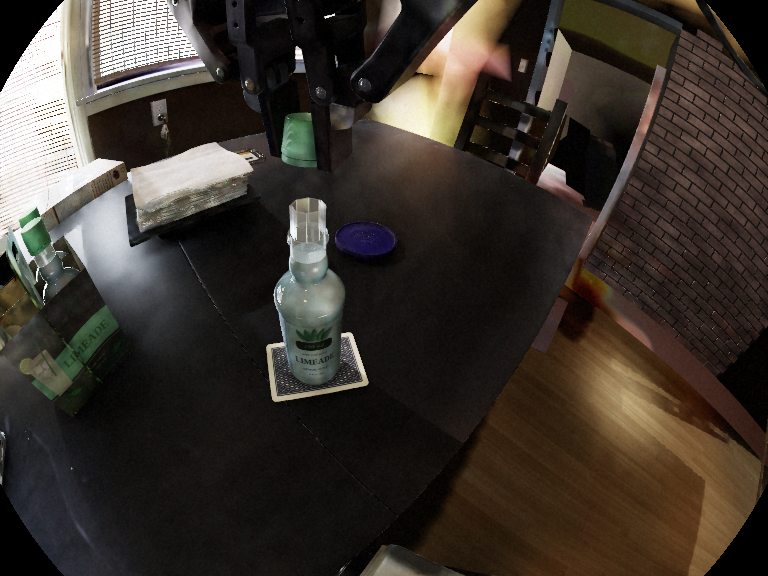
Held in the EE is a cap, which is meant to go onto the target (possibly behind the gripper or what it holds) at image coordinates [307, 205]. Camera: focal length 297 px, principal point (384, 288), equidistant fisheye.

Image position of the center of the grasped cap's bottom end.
(305, 159)
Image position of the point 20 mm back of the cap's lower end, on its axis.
(310, 121)
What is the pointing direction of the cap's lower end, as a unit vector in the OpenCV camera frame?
[-0.21, 0.73, 0.65]
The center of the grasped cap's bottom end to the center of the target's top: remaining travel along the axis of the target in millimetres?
27.5 mm
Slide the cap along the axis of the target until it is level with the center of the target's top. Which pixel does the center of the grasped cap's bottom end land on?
(305, 206)
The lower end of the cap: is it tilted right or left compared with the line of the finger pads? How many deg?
0°
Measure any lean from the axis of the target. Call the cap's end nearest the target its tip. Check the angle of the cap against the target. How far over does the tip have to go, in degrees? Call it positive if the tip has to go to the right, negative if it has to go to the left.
+5°
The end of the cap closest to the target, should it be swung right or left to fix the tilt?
It should be swung right.
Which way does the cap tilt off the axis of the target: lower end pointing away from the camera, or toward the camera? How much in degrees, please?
0°
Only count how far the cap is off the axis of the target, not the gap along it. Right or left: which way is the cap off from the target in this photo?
It's off to the left.
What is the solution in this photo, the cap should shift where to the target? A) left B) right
B
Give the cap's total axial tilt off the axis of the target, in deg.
5°
